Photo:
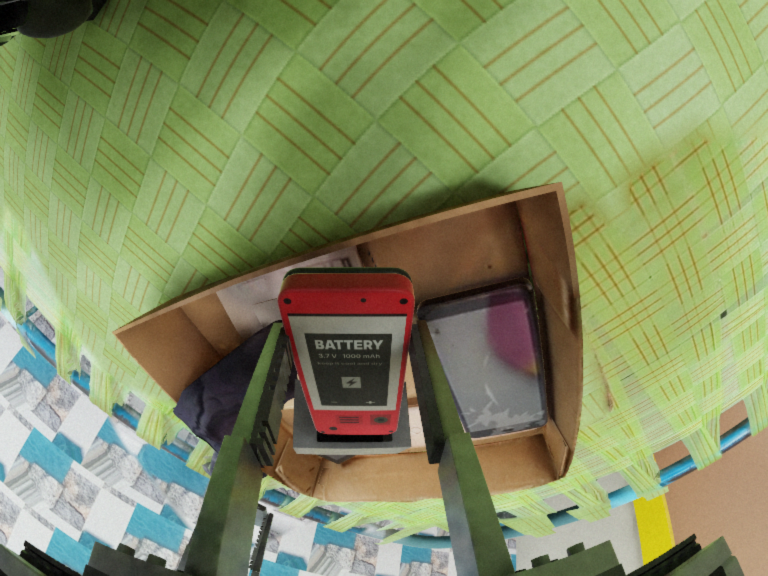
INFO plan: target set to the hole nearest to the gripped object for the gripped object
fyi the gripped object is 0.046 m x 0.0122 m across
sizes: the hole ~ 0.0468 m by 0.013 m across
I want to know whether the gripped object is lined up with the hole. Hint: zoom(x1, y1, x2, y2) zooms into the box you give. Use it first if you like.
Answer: zoom(300, 250, 550, 500)
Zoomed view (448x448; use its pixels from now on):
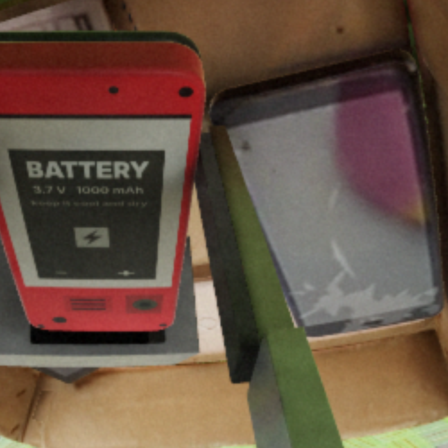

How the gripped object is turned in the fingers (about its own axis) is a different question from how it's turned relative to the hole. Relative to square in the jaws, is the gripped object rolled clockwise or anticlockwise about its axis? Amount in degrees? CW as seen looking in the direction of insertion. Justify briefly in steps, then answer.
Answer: Across its leading end, its midline runs from [40, 314] to [163, 315]
Square in the fingers, that would run from [39, 315] to [163, 313]
So it's rolled about 2° clockwise
So: 2° clockwise

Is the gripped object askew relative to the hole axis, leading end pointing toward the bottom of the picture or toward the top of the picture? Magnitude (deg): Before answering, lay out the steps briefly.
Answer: Leading end at [101, 315]
50 mm back along its center line: [94, 235]
If it were straight, that would be at [123, 279]
The difference has a component of 45.1 px toward the top of the picture
At about 3.74 px/mm, that's 45.1 / 3.74 = 12.1 mm
Its back end leans asin(12.1 / 50) = 14° that way, so its leading end points toward the bottom of the picture
So: 14° down

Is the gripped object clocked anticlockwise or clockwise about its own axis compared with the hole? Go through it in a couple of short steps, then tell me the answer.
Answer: Across its leading end, its midline runs from [40, 314] to [163, 315]
Matched to the hole, that would run from [39, 317] to [163, 312]
So it's rolled about 3° clockwise
So: clockwise

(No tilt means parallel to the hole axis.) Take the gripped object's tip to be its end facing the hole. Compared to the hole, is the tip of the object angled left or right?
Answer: Right.

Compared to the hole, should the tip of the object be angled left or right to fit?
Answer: Left.

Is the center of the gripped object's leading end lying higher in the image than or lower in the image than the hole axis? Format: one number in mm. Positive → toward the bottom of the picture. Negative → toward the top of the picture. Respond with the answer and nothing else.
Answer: -1.7

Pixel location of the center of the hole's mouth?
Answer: [98, 326]

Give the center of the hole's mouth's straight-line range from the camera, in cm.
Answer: 21.1 cm

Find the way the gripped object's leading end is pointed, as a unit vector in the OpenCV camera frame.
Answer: [-0.03, 0.75, 0.66]

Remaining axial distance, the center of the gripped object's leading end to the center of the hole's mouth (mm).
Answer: Hard to tell from nearly end-on: roughly 0 to 18 mm. A side view would help.

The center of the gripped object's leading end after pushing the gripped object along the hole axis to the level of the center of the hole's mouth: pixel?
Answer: [97, 321]
